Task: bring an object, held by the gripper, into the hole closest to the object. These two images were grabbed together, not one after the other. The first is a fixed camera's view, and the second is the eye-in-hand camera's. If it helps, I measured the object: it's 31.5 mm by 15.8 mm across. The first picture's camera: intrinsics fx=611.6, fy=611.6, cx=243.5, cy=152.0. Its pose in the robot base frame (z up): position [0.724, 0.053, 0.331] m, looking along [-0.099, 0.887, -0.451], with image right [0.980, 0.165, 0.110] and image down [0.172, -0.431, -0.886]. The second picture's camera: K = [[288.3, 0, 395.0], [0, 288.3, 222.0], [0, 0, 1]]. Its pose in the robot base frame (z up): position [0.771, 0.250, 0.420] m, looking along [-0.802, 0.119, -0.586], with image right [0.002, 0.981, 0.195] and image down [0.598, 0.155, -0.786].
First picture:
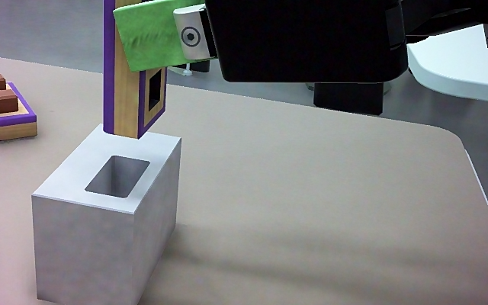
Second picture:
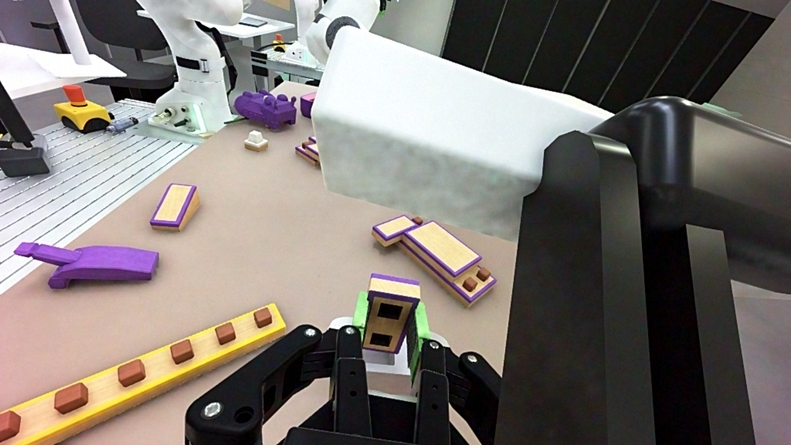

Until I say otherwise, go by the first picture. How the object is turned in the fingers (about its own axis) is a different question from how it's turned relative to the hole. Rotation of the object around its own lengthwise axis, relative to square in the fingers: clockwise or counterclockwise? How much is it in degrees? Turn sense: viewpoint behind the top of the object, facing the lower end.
counterclockwise, 1°
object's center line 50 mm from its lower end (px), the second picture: (391, 299)
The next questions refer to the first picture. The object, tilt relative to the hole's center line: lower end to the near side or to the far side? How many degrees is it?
near side, 1°
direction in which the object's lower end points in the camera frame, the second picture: [-0.21, 0.79, 0.58]
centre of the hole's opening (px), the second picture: (374, 352)
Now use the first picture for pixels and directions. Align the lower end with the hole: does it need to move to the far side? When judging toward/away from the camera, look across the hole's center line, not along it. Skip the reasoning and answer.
yes
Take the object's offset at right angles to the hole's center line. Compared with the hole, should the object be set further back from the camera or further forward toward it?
Further back
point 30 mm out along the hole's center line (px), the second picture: (380, 331)
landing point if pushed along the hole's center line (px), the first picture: (133, 179)
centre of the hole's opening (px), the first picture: (119, 175)
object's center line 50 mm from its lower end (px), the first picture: (138, 2)
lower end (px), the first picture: (135, 122)
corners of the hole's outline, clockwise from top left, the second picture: (354, 339), (394, 343), (394, 365), (351, 361)
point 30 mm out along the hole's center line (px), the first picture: (120, 112)
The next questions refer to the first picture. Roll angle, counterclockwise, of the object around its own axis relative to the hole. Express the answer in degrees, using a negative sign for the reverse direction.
-3
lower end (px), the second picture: (378, 342)
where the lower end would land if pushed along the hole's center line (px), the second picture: (372, 360)
